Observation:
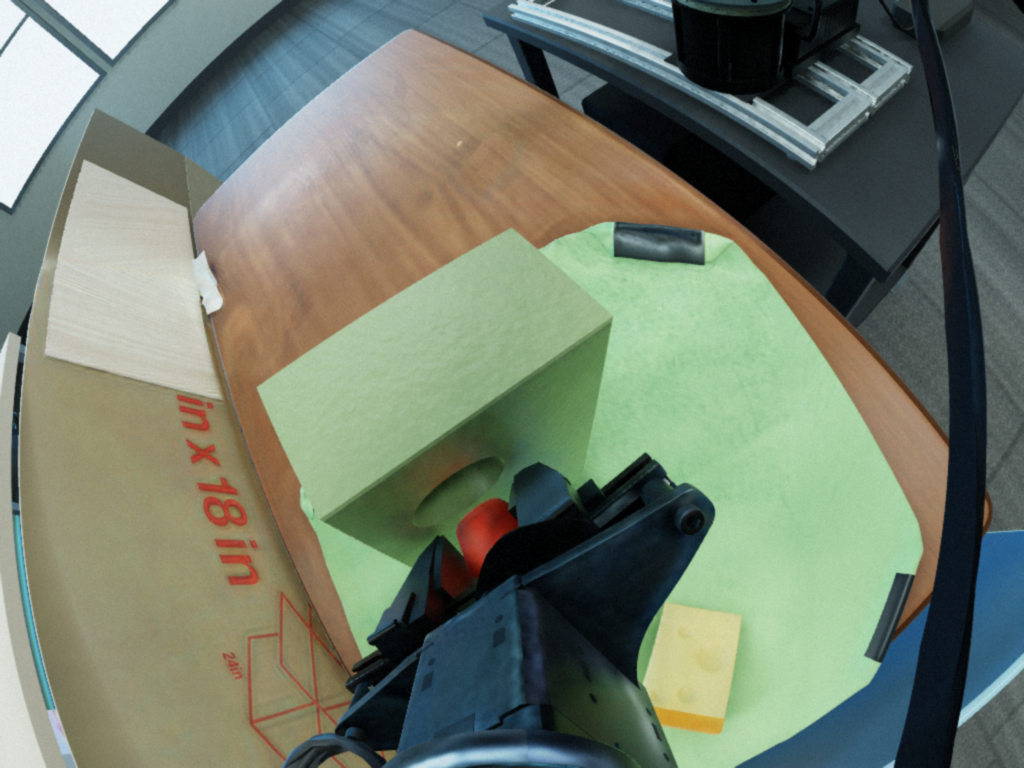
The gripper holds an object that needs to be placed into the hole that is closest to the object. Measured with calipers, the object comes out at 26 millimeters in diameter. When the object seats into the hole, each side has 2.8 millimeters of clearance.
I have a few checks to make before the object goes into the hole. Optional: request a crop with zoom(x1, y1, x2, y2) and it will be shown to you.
zoom(380, 410, 540, 570)
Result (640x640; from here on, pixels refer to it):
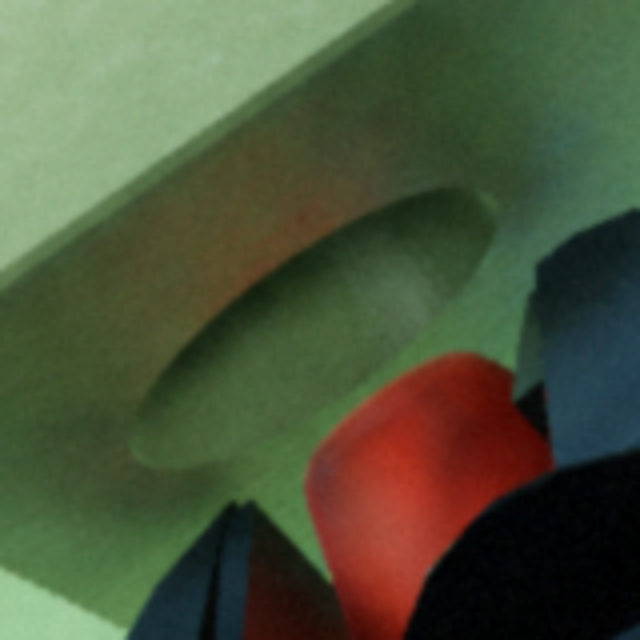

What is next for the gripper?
Swing the object's tail end 14 degrees toward the camera, pivoting on its leading end. Move the object 9.6 mm toward the camera. Then guide it straight in.

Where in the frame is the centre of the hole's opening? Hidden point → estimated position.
(319, 335)

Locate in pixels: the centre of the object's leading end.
(371, 396)

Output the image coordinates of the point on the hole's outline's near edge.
(271, 270)

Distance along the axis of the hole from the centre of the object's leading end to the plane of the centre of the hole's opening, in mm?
3.1 mm

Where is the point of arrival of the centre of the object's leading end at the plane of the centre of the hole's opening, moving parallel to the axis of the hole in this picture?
(348, 364)

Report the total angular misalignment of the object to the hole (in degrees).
14 degrees
